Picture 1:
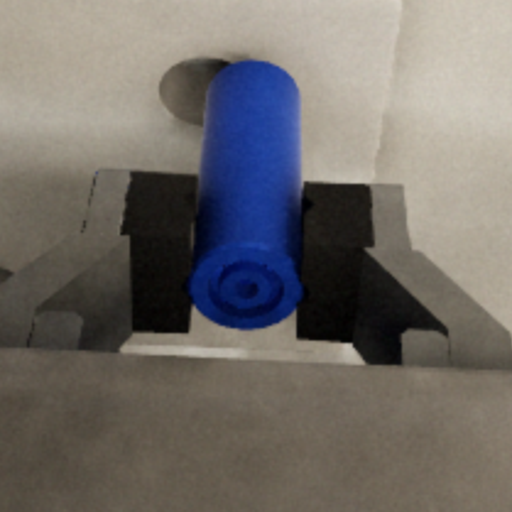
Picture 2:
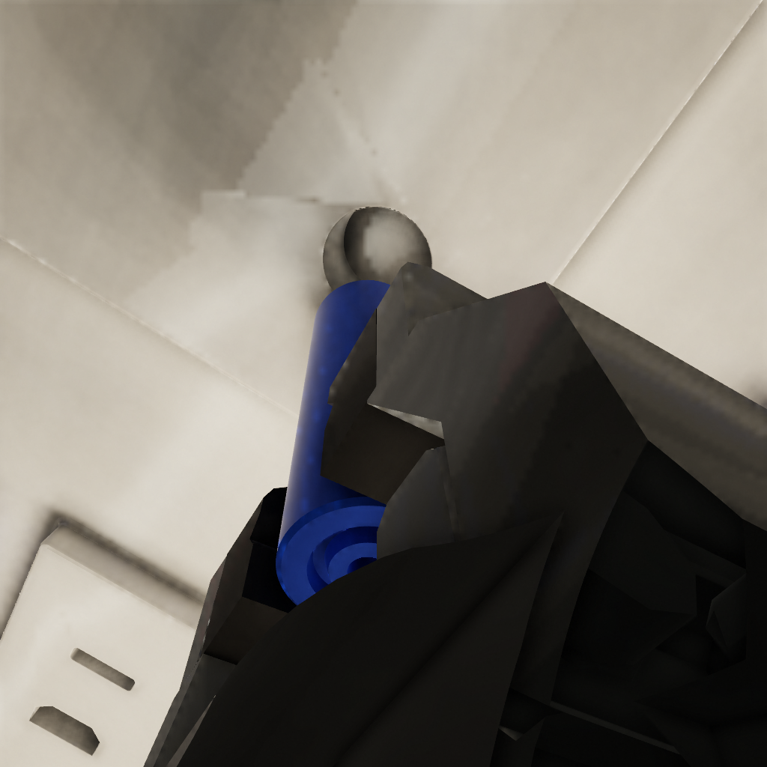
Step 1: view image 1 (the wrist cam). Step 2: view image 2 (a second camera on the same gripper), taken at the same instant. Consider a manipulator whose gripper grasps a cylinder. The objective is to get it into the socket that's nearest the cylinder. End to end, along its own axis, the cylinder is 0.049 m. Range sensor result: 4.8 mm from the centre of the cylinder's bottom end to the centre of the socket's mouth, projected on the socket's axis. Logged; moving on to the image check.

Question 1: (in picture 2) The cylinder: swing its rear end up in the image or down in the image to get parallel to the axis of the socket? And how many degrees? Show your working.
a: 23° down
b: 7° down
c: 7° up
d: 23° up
Leading end at [367, 328]
30 mm back along its center line: [367, 443]
If it were straight, that would be at [313, 414]
The difference has a component of 27.8 px down in the image
At about 7.94 px/mm, that's 27.8 / 7.94 = 3.5 mm
Its rear end leans asin(3.5 / 30) = 7° that way, so its leading end points up in the image
So: c
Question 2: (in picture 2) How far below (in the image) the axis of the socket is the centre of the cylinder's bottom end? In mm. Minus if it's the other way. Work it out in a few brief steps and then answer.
Leading end at [367, 328], socket at [376, 263]
Gap along the axis ≈ 4.8 mm
Pushed straight in, it lands at [373, 318]
Its miss has a component of 55.7 px down in the image
Scale that way ≈ 6.24 px/mm
Offset = 55.7 / 6.24 = 8.9 mm
So: 8.9
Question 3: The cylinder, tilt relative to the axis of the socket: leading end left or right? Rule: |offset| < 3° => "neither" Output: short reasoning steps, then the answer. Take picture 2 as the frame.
Leading end at [367, 328]
30 mm back along its center line: [367, 443]
If it were straight, that would be at [313, 414]
The difference has a component of 51.5 px right
At about 8.73 px/mm, that's 51.5 / 8.73 = 5.9 mm
Its rear end leans asin(5.9 / 30) = 11° that way, so its leading end points left
So: left
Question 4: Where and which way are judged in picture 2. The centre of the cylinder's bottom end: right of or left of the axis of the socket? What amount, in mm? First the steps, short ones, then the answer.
Leading end at [367, 328], socket at [376, 263]
Gap along the axis ≈ 4.8 mm
Pushed straight in, it lands at [373, 318]
Its miss has a component of 3.7 px left
Scale that way ≈ 6.31 px/mm
Offset = 3.7 / 6.31 = 0.6 mm
So: 0.6 mm left
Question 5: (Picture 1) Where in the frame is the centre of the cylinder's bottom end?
[253, 99]
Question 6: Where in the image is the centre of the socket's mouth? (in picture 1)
[207, 93]
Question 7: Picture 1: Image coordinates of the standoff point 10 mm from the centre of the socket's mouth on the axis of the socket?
[204, 135]
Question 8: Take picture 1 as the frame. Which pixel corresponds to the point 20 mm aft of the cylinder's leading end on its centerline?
[250, 167]
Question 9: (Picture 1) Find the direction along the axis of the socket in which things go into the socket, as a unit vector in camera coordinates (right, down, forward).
[0.00, -0.78, 0.63]
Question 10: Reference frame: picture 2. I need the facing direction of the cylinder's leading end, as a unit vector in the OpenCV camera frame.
[-0.02, -0.50, 0.86]
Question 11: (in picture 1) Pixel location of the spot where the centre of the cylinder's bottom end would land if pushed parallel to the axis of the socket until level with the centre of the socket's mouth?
[254, 79]
